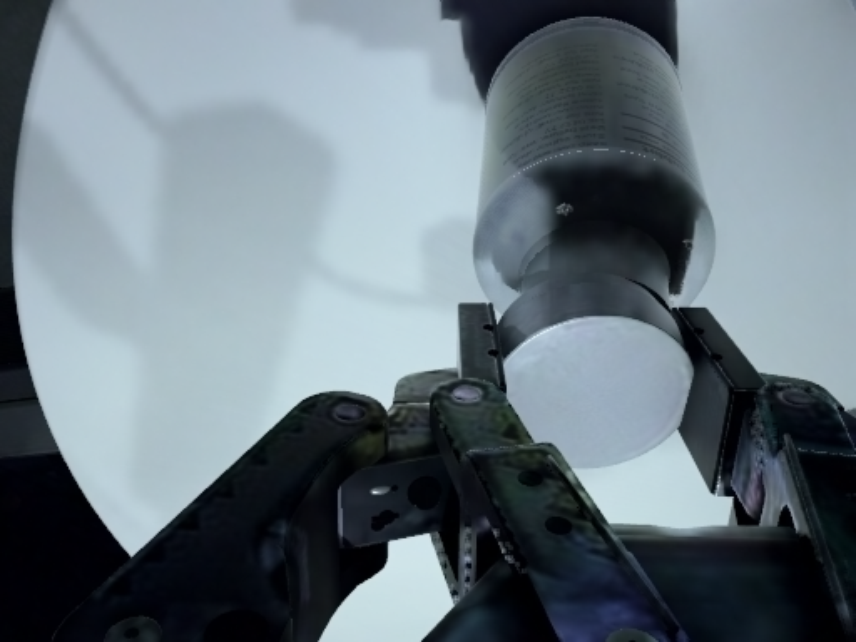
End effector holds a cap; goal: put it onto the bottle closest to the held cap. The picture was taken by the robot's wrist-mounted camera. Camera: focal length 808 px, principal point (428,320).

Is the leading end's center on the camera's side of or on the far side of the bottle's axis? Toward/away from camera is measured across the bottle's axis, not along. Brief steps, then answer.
Leading end at (579,345), bottle at (596,330)
Gap along the axis ≈ 6.0 mm
Pushed straight on, it lands at (578,325)
Its miss has a component of 6.2 px towards the camera
Scale that way ≈ 3.25 px/mm
Offset = 6.2 / 3.25 = 1.9 mm
Answer: Camera's side

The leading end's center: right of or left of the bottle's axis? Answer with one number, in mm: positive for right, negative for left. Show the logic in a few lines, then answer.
Leading end at (579,345), bottle at (596,330)
Gap along the axis ≈ 6.0 mm
Pushed straight on, it lands at (578,325)
Its miss has a component of 16.9 px left
Scale that way ≈ 4.75 px/mm
Offset = 16.9 / 4.75 = 3.6 mm
Answer: -3.6

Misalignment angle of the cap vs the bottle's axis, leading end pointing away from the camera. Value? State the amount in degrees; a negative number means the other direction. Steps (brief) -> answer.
If it were straight, the cap would be seen about 47° from end-on
It's seen about 39° from end-on
Its tail end leans 47 - 39 = 8° towards the camera, so its leading end points away from the camera
Answer: 8

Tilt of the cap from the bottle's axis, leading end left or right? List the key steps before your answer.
Leading end at (579,345)
10 mm back along its center line: (586,376)
If it were straight, that would be at (581,382)
The difference has a component of 5.7 px right
At about 5.1 px/mm, that's 5.7 / 5.1 = 1.1 mm
Its tail end leans asin(1.1 / 10) = 6° that way, so its leading end points left
Answer: Left
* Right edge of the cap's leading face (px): (668,335)
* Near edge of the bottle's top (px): (593,274)
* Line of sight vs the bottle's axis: 46°
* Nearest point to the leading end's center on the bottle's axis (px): (597,351)
